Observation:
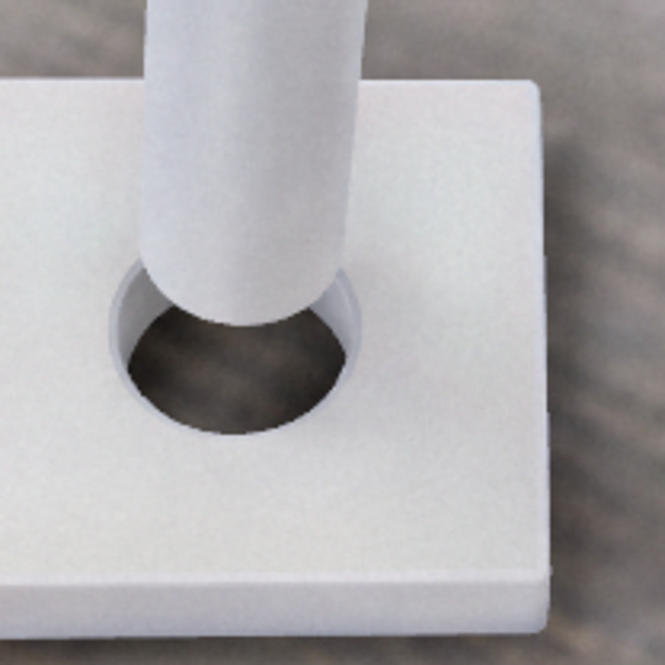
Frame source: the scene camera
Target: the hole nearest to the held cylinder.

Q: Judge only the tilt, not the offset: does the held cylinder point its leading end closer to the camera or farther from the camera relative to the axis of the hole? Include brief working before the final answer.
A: Leading end at (242, 242)
20 mm back along its center line: (247, 76)
If it were straight, that would be at (234, 94)
The difference has a component of 18.7 px farther from the camera
At about 12.37 px/mm, that's 18.7 / 12.37 = 1.5 mm
Its rear end leans asin(1.5 / 20) = 4° that way, so its leading end points closer to the camera
Answer: closer

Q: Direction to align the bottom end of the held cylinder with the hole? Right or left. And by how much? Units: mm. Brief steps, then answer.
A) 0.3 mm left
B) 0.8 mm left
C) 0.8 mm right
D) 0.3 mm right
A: Leading end at (242, 242), hole at (235, 328)
Gap along the axis ≈ 9.1 mm
Pushed straight in, it lands at (245, 304)
Its miss has a component of 11.1 px right
Scale that way ≈ 13.56 px/mm
Offset = 11.1 / 13.56 = 0.8 mm
Answer: B

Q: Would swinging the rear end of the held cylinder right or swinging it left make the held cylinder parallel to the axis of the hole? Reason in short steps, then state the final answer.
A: Leading end at (242, 242)
20 mm back along its center line: (247, 76)
If it were straight, that would be at (234, 94)
The difference has a component of 13.9 px right
At about 14.52 px/mm, that's 13.9 / 14.52 = 1.0 mm
Its rear end leans asin(1.0 / 20) = 3° that way, so its leading end points left
Answer: left

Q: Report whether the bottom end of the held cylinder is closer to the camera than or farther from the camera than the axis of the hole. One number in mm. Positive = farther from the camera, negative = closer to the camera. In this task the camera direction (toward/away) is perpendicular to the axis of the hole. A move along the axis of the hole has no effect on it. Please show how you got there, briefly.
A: Leading end at (242, 242), hole at (235, 328)
Gap along the axis ≈ 9.1 mm
Pushed straight in, it lands at (245, 304)
Its miss has a component of 23.9 px farther from the camera
Scale that way ≈ 11.81 px/mm
Offset = 23.9 / 11.81 = 2.0 mm
Answer: 2.0
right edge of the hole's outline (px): (352, 323)
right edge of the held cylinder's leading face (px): (344, 240)
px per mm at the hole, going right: 13.6
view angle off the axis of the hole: 29°
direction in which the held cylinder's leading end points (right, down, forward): [-0.08, 0.50, 0.86]
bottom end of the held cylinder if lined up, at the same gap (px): (231, 266)
